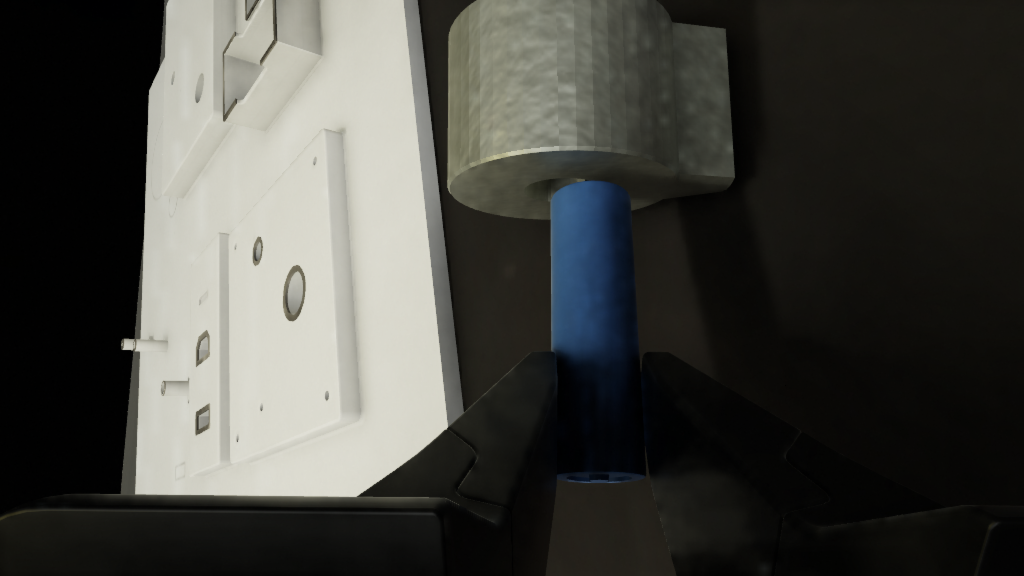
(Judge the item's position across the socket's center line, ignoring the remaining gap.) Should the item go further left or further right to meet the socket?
left
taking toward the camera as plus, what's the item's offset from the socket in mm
+7.4 mm
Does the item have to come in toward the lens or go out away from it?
out
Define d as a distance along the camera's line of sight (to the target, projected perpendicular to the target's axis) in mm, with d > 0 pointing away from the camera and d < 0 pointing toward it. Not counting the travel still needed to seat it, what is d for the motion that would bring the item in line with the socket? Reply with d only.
7.4
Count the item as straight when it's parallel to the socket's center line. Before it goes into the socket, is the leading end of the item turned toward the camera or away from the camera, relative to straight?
away
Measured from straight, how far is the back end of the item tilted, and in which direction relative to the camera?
13°, toward the camera
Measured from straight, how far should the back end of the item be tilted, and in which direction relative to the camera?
13°, away from the camera
